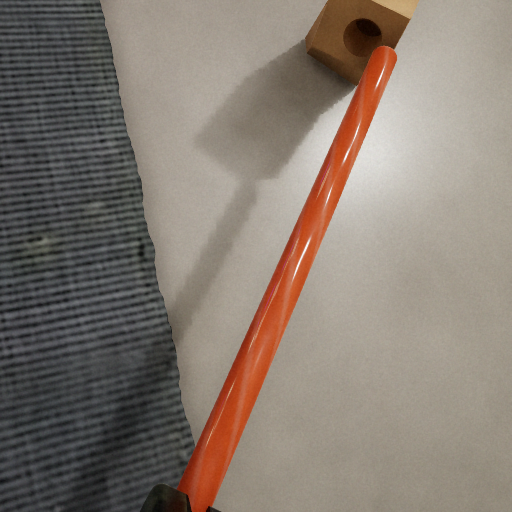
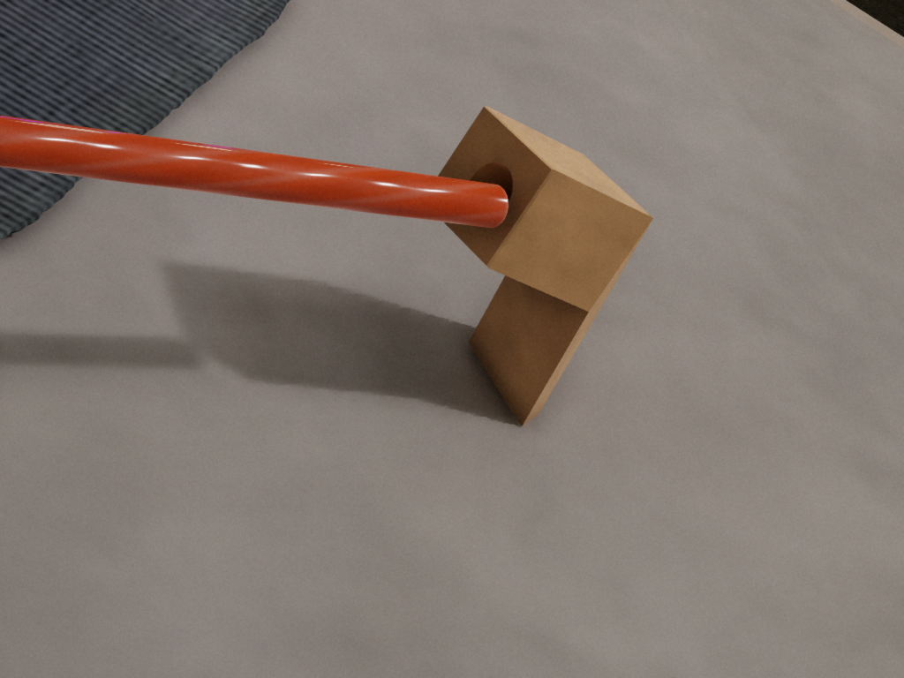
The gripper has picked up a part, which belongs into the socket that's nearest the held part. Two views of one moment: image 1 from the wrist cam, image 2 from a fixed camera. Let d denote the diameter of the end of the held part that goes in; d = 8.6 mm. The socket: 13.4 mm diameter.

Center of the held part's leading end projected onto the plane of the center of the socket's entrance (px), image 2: [513, 214]
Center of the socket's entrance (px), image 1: [362, 38]
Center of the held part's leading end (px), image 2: [495, 206]
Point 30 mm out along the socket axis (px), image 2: [382, 144]

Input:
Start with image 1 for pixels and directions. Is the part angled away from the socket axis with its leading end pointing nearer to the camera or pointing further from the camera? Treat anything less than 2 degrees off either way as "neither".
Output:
Nearer

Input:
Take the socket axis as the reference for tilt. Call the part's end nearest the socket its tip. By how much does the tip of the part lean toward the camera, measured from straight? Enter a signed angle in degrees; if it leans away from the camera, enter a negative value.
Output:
13.2°

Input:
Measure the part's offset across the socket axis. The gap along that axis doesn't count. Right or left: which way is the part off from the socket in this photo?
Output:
It's off to the right.

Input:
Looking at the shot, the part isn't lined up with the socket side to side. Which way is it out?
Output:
Right
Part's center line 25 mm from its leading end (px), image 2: [394, 193]
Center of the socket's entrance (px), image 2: [487, 193]
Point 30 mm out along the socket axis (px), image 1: [338, 81]
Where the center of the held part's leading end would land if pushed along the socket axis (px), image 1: [388, 48]
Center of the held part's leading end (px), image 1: [384, 56]

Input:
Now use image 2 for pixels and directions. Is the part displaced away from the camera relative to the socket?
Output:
No

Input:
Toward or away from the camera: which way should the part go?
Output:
Away from the camera

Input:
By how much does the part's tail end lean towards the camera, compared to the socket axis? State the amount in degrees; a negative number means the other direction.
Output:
-1.4
